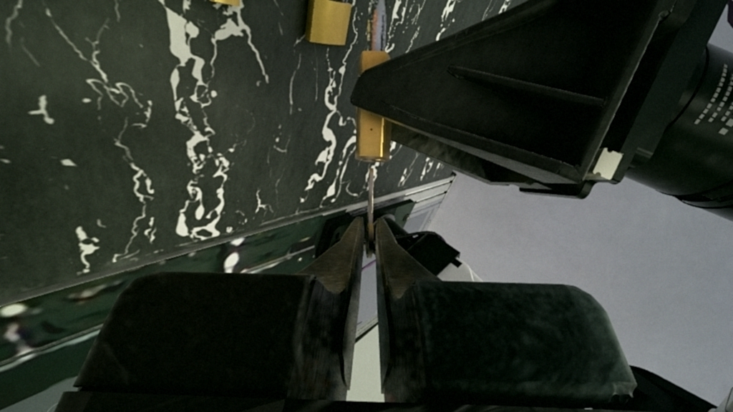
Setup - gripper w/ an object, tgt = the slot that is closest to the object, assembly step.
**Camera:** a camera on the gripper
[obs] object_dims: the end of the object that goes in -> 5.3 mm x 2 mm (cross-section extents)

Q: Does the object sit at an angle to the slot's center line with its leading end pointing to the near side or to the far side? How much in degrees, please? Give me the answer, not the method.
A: far side, 2 deg
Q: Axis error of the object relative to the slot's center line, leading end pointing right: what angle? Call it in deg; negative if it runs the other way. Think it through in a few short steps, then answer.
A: Leading end at [371, 168]
30 mm back along its center line: [369, 232]
If it were straight, that would be at [368, 232]
The difference has a component of 0.6 px right
At about 2.14 px/mm, that's 0.6 / 2.14 = 0.3 mm
Its rear end leans asin(0.3 / 30) = 1° that way, so its leading end points left
=> -1
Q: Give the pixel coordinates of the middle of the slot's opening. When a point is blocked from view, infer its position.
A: [372, 160]
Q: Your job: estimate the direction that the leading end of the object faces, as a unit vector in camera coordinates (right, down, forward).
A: [0.03, -1.00, -0.06]
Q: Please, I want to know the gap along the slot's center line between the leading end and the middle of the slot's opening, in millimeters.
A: 3.6 mm
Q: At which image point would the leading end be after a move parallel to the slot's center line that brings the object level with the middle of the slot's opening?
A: [371, 160]
